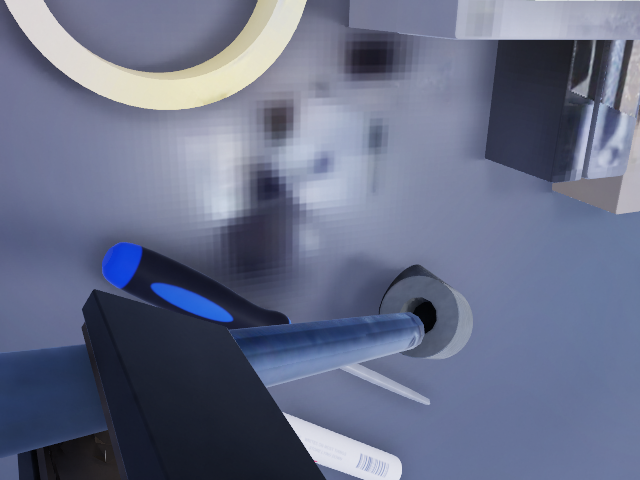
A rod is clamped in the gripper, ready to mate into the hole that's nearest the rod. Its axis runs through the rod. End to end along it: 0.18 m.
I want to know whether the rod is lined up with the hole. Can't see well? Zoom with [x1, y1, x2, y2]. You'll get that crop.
[360, 280, 480, 400]
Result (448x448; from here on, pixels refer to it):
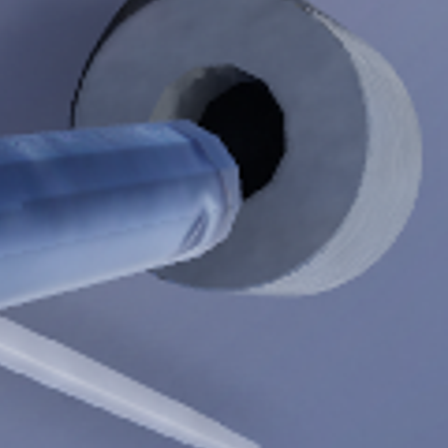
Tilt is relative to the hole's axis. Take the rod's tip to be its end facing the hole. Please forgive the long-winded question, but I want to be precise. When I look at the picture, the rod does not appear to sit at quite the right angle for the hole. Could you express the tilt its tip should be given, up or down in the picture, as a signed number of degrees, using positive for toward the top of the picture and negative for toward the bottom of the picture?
-7.0°
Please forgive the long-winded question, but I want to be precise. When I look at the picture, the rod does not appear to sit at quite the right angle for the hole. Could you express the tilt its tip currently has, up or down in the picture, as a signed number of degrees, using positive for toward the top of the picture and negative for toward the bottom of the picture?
+7.0°
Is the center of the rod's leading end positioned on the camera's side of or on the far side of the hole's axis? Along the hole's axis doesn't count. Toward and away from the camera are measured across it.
camera's side
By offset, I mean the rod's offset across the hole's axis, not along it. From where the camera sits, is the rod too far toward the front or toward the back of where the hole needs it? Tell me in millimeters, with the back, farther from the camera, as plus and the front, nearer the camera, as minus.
-3 mm
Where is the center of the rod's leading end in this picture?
(175, 188)
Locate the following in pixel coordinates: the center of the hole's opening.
(216, 134)
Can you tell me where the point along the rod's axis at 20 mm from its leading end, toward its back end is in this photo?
(106, 201)
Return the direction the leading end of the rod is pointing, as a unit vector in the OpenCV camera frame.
[0.45, 0.07, 0.89]
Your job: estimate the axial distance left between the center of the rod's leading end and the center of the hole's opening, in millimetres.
22
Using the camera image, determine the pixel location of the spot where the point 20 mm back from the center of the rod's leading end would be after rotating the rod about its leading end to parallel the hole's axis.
(114, 176)
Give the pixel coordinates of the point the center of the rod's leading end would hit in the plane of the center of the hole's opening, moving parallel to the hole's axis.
(231, 200)
